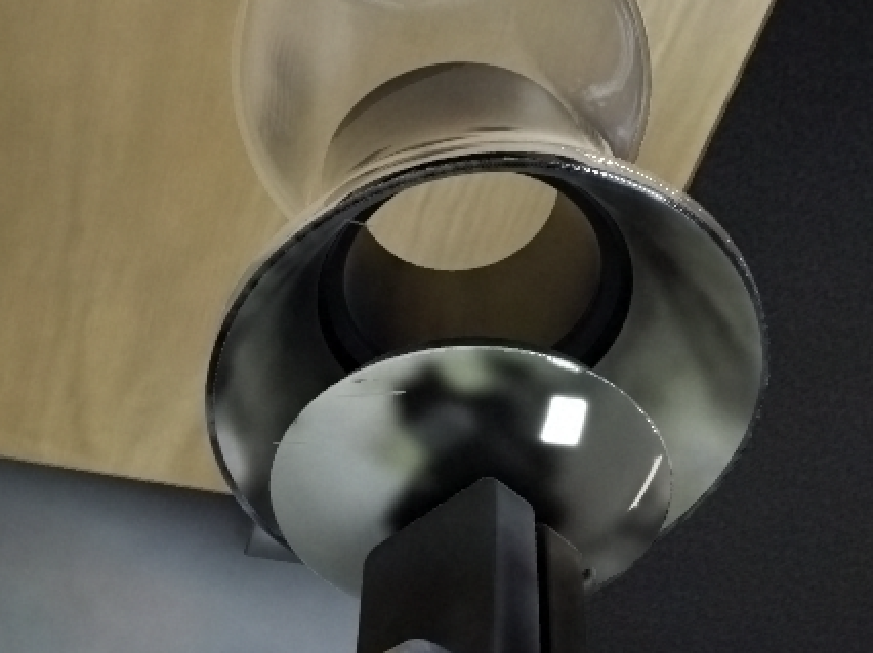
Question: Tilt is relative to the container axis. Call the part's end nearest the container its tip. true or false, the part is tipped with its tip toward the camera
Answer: true

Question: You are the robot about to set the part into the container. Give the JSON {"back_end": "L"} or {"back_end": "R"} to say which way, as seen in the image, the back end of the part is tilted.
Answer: {"back_end": "L"}

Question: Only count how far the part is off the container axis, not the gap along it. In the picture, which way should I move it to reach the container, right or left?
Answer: right

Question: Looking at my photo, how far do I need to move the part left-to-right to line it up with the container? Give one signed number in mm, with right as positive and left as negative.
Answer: +4.4 mm

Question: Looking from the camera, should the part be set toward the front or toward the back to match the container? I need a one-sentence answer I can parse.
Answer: It should be set toward the back.

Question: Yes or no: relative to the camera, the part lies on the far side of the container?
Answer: No

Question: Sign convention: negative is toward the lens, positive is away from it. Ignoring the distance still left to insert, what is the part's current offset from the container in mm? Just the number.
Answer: -6.7
